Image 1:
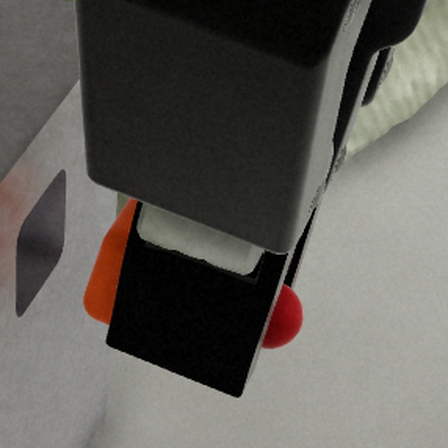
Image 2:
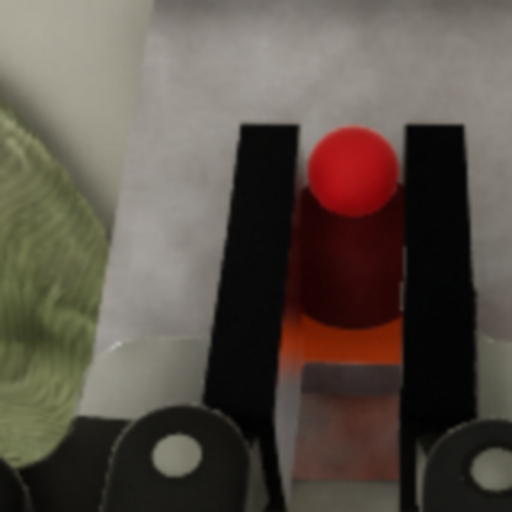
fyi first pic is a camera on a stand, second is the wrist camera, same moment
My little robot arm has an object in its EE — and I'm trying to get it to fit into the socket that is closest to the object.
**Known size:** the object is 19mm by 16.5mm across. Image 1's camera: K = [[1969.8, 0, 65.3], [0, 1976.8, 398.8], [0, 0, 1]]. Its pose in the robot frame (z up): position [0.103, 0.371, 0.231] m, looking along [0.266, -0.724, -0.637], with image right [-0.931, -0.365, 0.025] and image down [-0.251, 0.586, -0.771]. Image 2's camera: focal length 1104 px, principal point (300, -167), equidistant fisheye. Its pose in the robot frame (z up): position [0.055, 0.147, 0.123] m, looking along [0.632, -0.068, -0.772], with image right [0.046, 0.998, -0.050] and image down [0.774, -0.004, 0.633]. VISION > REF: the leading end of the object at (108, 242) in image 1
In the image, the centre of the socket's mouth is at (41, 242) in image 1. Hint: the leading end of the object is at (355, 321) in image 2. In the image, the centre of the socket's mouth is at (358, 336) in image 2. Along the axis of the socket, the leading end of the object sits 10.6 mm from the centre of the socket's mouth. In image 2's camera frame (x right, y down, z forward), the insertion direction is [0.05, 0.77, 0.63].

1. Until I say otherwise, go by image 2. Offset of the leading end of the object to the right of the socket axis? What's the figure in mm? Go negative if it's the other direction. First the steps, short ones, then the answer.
Leading end at (355, 321), socket at (358, 336)
Gap along the axis ≈ 10.6 mm
Pushed straight in, it lands at (356, 355)
Its miss has a component of 2.2 px left
Scale that way ≈ 7.69 px/mm
Offset = 2.2 / 7.69 = 0.3 mm
Answer: -0.3
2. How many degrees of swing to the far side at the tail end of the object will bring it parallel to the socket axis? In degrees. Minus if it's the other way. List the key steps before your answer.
If it were straight, the object would be seen about 25° from end-on
It's seen about 39° from end-on
Its tail end leans 39 - 25 = 14° to the far side, so its leading end points to the near side
Answer: -14
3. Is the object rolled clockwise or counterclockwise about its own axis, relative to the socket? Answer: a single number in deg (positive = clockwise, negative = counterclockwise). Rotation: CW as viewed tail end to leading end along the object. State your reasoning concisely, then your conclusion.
Across its leading end, its midline runs from (281, 319) to (430, 322)
Matched to the socket, that would run from (281, 320) to (430, 320)
So it's rolled about 1° clockwise
Answer: 1
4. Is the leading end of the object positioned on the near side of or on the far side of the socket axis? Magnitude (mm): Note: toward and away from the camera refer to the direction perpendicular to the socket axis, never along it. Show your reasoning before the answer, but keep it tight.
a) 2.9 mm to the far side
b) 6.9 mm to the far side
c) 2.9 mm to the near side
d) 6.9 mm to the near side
Image 2: leading end at (355, 321), socket at (358, 336)
Image 1: leading end at (108, 242), socket at (41, 242)
Let g be the gap along the axis, d the offset away from image 2's camera, and s the offset to the right in image 2
s ≈ -0.3 mm
In image 2 it looks 1.9 mm out along the axis: 0.42 g + 0.91 d = 1.9
In image 1 it looks 9.7 mm out along the axis: 0.95 g + 0.19 d - 0.23 s = 9.7
Solving: g = 10.7 mm, d = -2.9 mm
Answer: c
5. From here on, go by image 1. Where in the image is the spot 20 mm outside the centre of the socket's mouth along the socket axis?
(167, 273)
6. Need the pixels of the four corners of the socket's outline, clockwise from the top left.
(66, 160), (64, 253), (15, 325), (16, 230)
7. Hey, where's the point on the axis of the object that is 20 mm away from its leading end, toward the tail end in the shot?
(232, 298)
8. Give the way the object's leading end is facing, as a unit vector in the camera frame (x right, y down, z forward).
[-0.90, -0.42, 0.10]
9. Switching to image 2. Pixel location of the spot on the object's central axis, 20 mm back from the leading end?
(354, 209)
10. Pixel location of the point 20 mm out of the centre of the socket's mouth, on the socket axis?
(357, 266)
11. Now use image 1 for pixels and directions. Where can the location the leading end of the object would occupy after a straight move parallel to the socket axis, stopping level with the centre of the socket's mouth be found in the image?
(42, 226)
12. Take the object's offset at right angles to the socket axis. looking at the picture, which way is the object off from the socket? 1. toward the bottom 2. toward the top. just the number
2
